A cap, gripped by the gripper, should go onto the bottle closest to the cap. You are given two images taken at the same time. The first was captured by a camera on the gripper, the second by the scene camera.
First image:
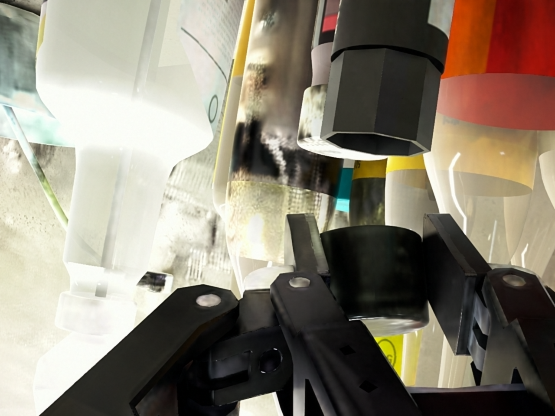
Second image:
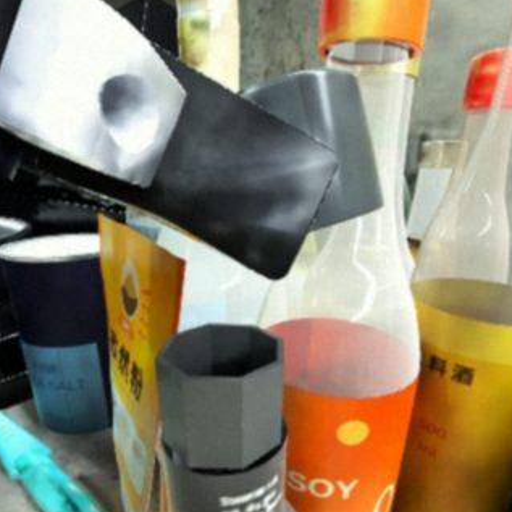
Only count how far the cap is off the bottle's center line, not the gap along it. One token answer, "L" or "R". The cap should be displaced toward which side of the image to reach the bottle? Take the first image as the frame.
L
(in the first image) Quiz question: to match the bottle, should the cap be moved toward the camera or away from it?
Toward it
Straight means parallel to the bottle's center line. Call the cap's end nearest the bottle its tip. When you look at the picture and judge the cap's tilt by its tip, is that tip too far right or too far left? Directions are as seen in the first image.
The tip is too far left.
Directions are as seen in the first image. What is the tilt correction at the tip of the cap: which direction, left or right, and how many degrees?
Right, 12°
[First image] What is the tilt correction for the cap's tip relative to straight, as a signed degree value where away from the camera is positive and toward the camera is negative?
-14°
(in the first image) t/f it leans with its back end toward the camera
true
